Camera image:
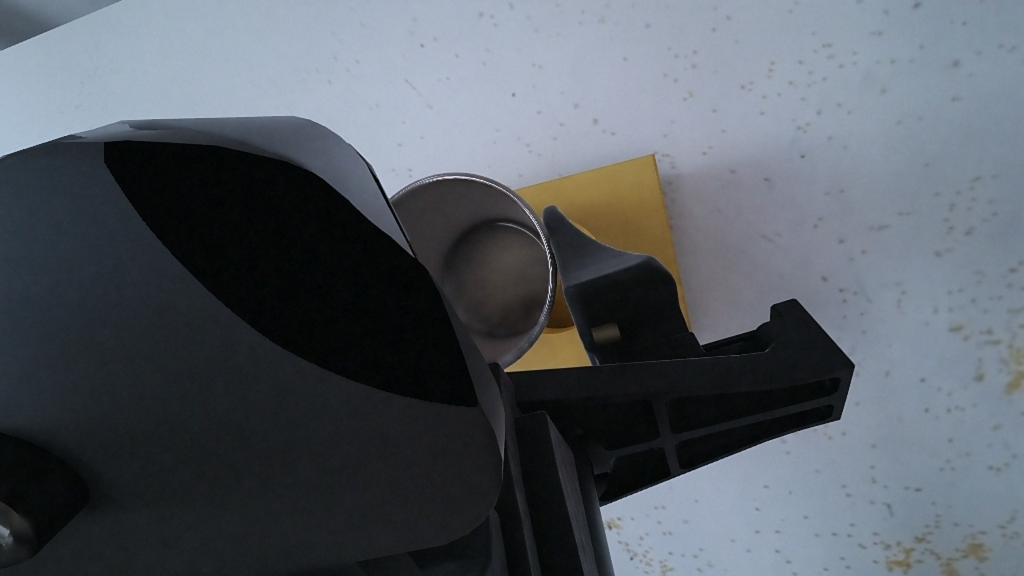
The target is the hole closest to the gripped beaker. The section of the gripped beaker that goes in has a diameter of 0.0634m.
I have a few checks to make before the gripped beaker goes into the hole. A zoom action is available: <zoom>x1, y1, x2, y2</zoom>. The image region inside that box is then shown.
<zoom>310, 100, 670, 460</zoom>
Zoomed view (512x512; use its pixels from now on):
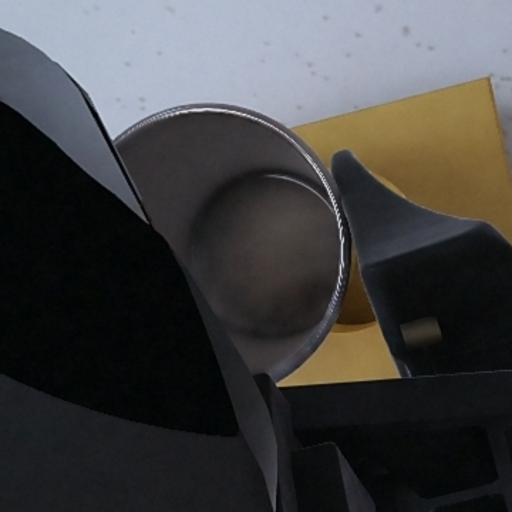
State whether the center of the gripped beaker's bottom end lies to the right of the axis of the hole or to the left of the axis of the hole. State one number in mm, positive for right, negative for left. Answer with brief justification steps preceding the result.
Leading end at (270, 253), hole at (338, 249)
Gap along the axis ≈ 17.5 mm
Pushed straight in, it lands at (282, 254)
Its miss has a component of 56.1 px left
Scale that way ≈ 2.51 px/mm
Offset = 56.1 / 2.51 = 22.4 mm
Answer: -22.4
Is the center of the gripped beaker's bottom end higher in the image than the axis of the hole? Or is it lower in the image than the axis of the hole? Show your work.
Leading end at (270, 253), hole at (338, 249)
Gap along the axis ≈ 17.5 mm
Pushed straight in, it lands at (282, 254)
Its miss has a component of 5.1 px toward the bottom of the picture
Scale that way ≈ 2.57 px/mm
Offset = 5.1 / 2.57 = 2.0 mm
Answer: Lower
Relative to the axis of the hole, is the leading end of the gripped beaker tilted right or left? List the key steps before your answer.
Leading end at (270, 253)
50 mm back along its center line: (234, 253)
If it were straight, that would be at (223, 249)
The difference has a component of 11.3 px right
At about 3.35 px/mm, that's 11.3 / 3.35 = 3.4 mm
Its rear end leans asin(3.4 / 50) = 4° that way, so its leading end points left
Answer: Left
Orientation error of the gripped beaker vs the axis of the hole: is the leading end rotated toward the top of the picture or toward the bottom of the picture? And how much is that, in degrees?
1 degree up
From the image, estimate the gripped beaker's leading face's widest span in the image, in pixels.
166
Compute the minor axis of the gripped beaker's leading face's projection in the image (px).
161
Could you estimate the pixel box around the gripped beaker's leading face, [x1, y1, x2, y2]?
[191, 170, 353, 336]
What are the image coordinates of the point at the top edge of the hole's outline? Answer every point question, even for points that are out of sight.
(338, 166)
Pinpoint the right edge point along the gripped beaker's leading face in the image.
(353, 253)
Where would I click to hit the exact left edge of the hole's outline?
(258, 250)
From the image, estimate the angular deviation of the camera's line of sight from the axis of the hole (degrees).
9
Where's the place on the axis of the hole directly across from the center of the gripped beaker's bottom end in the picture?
(330, 247)
